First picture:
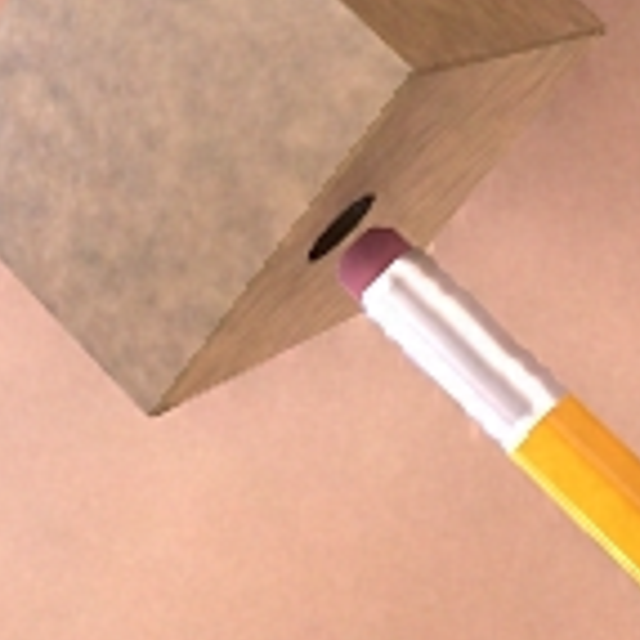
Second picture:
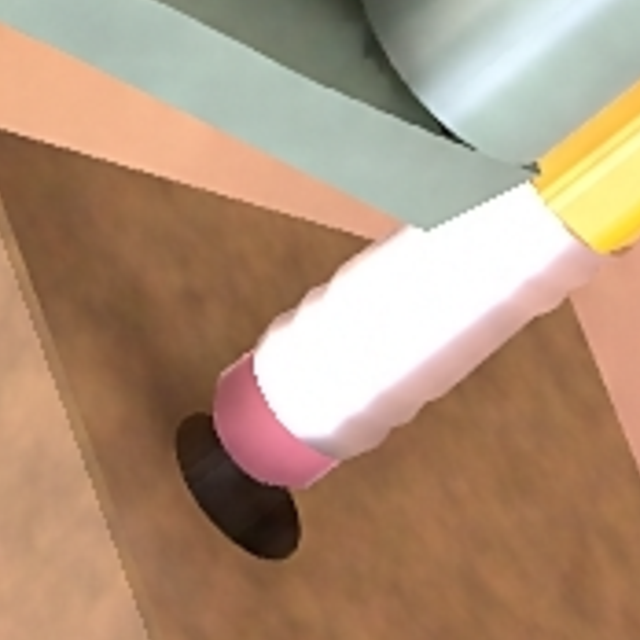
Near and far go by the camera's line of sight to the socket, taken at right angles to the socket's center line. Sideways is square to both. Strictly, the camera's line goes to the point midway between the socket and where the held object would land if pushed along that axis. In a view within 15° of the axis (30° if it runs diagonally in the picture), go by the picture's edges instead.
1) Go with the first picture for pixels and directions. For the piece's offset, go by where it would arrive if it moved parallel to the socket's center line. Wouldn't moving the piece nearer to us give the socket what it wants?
No
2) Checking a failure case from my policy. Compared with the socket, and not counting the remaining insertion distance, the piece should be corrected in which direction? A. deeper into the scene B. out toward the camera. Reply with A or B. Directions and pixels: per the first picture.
A
